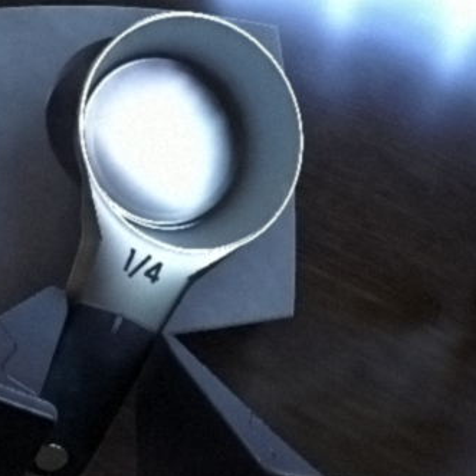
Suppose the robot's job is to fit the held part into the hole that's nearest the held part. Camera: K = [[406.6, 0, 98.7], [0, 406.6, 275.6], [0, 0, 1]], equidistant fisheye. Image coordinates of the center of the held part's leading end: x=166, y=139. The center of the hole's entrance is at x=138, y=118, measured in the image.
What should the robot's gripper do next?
Tilt the held part's rear end 2° left and 4° toward the top of the picture, pivoting on its leading end. Shift the held part 5.6 mm left and 8.4 mm toward the top of the picture. Then slide it straight in.
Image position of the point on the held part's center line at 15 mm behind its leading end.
x=187, y=134
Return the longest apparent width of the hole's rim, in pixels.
180 px
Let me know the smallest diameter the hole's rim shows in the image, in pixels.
168 px
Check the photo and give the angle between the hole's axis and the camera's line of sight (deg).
20°
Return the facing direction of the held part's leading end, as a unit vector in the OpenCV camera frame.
[-0.20, -0.22, 0.95]
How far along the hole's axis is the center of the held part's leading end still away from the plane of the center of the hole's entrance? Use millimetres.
10.3 mm
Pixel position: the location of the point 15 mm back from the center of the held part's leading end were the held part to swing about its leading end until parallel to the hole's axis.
x=185, y=130
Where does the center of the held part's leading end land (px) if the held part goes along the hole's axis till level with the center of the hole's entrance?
x=155, y=145
